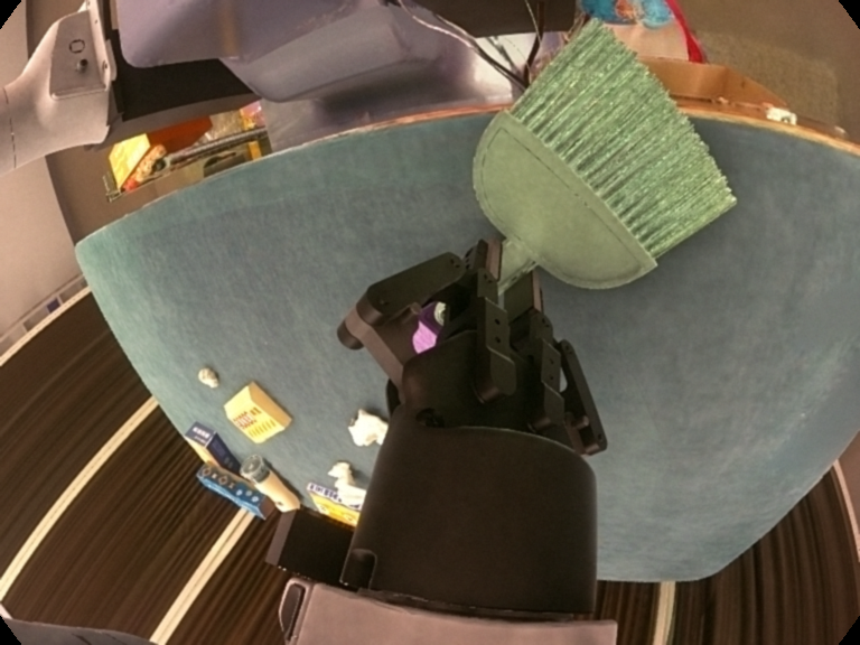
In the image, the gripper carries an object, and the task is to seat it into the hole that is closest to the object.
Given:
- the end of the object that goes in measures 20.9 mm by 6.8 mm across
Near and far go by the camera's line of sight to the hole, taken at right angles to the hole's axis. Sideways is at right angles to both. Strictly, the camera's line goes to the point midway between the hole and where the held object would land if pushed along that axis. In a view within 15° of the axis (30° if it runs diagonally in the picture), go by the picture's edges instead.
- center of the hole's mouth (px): (437, 325)
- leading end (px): (441, 321)
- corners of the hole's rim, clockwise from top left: (427, 311), (451, 332), (447, 339), (423, 317)
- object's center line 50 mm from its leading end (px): (491, 278)
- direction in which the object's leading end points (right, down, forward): [-0.57, 0.50, 0.65]
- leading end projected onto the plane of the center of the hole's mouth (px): (440, 321)

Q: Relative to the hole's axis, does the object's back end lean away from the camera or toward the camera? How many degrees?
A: toward, 1 degree

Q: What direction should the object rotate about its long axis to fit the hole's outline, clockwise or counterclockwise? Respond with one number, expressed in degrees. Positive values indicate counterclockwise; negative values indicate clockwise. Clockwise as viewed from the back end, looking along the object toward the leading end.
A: -12

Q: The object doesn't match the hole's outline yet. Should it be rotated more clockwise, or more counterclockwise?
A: It should be rotated more clockwise.

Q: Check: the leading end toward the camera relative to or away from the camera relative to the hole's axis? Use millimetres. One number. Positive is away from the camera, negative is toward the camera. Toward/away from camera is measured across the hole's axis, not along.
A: 5.1
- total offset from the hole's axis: 5.1 mm
